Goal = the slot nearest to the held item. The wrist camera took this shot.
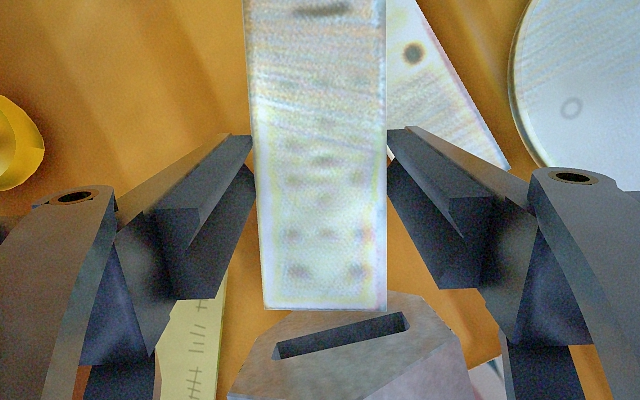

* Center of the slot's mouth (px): (339, 336)
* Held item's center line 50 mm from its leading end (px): (319, 164)
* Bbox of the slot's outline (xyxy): [271, 313, 409, 359]
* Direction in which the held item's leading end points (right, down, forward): [0.04, 0.99, 0.13]
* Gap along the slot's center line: 7 mm
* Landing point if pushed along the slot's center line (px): (330, 324)
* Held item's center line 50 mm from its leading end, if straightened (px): (288, 169)

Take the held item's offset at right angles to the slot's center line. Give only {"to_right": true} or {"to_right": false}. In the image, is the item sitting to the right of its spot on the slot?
{"to_right": false}

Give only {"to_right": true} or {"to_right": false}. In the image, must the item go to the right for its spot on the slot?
{"to_right": true}

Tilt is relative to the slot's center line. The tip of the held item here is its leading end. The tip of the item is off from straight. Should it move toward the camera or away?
toward

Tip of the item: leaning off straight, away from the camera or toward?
Away

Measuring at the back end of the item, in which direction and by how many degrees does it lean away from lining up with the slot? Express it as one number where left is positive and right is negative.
-12.2°

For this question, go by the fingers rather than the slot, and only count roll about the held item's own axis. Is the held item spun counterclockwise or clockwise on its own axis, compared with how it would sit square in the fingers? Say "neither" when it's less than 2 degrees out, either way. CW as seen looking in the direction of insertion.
Clockwise

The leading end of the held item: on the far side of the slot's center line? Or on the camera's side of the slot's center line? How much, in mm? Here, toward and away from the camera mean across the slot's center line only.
Far side, 12 mm

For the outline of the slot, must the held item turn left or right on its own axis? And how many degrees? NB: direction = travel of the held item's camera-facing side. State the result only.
Right, 4.4 degrees
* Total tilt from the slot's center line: 14.7 degrees
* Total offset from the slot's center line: 12 mm
